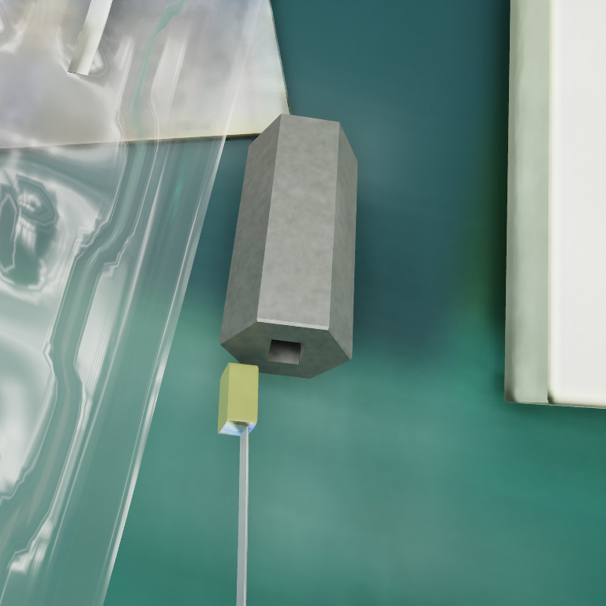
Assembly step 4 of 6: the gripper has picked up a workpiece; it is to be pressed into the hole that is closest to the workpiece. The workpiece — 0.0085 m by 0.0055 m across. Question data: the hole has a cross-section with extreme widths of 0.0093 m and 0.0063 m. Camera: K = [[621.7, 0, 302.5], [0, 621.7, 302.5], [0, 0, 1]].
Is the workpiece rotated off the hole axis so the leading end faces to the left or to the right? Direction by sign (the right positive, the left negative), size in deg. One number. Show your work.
Leading end at (239, 370)
30 mm back along its center line: (232, 538)
If it were straight, that would be at (217, 536)
The difference has a component of 15.0 px to the right
At about 6.06 px/mm, that's 15.0 / 6.06 = 2.5 mm
Its rear end leans asin(2.5 / 30) = 5° that way, so its leading end points to the left
So: -5

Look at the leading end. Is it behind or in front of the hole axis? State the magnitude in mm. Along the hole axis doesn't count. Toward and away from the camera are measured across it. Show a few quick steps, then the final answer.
Leading end at (239, 370), hole at (285, 352)
Gap along the axis ≈ 3.3 mm
Pushed straight in, it lands at (241, 355)
Its miss has a component of 7.5 px away from the viewer
Scale that way ≈ 2.28 px/mm
Offset = 7.5 / 2.28 = 3.3 mm
So: 3.3 mm behind

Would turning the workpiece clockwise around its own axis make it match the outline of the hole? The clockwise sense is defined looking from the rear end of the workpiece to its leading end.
No

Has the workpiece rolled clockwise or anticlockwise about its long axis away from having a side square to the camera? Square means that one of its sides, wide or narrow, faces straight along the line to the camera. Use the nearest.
Clockwise

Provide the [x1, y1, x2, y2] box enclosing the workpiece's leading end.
[220, 360, 259, 380]

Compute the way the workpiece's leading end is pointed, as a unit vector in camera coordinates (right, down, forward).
[-0.01, -0.87, 0.49]

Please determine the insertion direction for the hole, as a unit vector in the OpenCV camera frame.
[0.07, -0.86, 0.51]

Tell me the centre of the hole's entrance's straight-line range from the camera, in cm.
11.8 cm

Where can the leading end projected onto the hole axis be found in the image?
(284, 368)
